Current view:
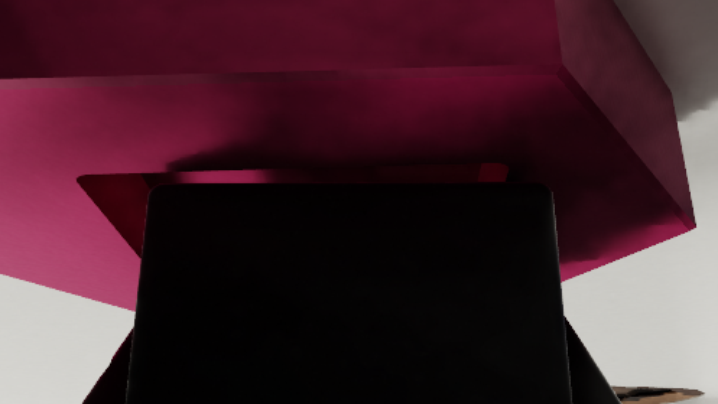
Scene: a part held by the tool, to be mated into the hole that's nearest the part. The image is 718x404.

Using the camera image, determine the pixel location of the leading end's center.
(354, 243)

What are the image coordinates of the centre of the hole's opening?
(310, 242)

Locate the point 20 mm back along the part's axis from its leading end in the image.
(354, 386)

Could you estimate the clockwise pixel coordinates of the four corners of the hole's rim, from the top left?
(70, 174), (511, 162), (472, 288), (172, 297)

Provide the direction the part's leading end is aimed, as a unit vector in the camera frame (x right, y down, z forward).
[-0.01, -0.91, 0.41]

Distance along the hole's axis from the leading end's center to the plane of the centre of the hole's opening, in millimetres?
2.0 mm

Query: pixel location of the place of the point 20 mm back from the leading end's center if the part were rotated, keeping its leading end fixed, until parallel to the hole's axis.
(357, 385)

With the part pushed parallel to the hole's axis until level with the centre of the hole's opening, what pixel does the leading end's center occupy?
(354, 230)

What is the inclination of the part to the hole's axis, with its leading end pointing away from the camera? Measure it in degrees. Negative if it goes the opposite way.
-1

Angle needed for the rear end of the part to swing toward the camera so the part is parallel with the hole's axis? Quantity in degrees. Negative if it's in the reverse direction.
1

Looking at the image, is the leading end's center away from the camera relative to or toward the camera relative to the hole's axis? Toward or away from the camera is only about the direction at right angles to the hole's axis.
Toward

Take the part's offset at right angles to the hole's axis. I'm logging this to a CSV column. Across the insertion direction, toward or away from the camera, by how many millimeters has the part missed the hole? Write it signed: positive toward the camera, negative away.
5.2

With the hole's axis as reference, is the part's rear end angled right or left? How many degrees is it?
Left, 1 degree
